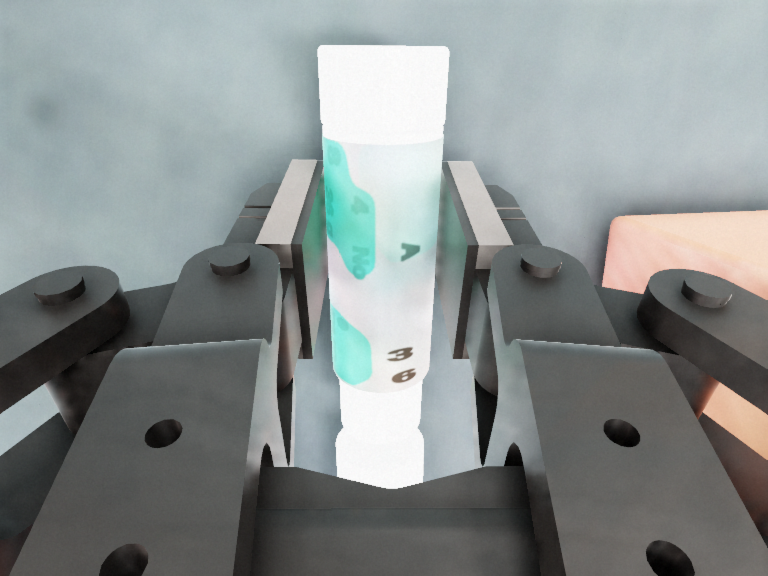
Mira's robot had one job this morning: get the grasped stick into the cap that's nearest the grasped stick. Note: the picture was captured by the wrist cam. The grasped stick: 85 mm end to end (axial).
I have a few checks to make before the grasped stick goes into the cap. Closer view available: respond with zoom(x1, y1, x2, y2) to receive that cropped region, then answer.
zoom(230, 130, 650, 550)
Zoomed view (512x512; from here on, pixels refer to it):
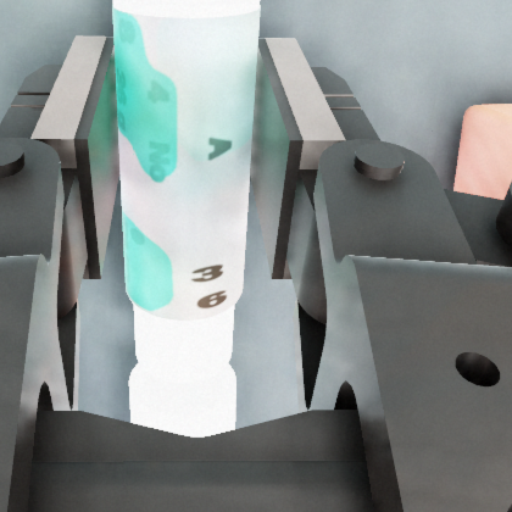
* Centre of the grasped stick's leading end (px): (183, 348)
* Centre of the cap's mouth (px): (182, 378)
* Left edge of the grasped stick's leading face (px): (135, 348)
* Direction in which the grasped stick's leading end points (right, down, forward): [-0.01, 0.89, 0.45]
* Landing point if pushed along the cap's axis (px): (184, 384)
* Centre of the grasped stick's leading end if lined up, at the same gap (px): (182, 342)
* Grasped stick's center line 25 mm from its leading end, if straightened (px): (182, 240)
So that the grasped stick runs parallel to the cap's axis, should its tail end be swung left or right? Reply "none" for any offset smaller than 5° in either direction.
none
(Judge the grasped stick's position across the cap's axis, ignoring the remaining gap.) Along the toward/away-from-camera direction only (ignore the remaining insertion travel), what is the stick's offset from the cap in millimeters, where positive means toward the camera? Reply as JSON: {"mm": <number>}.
{"mm": 2}
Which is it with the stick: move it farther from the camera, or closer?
Move it farther from the camera, 2 mm.
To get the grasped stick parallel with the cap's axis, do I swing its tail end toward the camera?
No
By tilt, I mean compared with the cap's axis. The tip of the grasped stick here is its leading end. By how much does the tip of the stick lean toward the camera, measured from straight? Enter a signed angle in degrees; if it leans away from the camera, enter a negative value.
-7°
